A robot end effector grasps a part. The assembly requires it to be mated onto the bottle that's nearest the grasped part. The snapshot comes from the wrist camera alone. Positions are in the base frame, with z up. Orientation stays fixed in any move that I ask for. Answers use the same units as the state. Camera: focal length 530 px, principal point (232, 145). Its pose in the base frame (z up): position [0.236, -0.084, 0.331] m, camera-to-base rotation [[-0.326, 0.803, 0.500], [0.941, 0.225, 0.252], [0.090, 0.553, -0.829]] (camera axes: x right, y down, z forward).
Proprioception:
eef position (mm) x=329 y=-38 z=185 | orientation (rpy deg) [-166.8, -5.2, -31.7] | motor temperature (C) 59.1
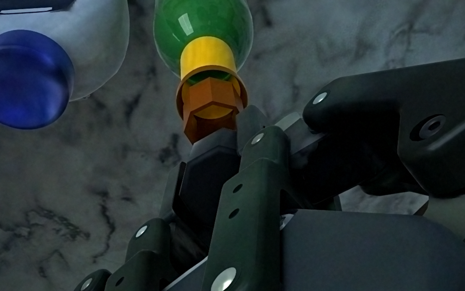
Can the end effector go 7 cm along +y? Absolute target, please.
x=329 y=32 z=185
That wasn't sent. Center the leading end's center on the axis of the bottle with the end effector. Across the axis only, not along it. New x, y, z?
x=327 y=-42 z=185
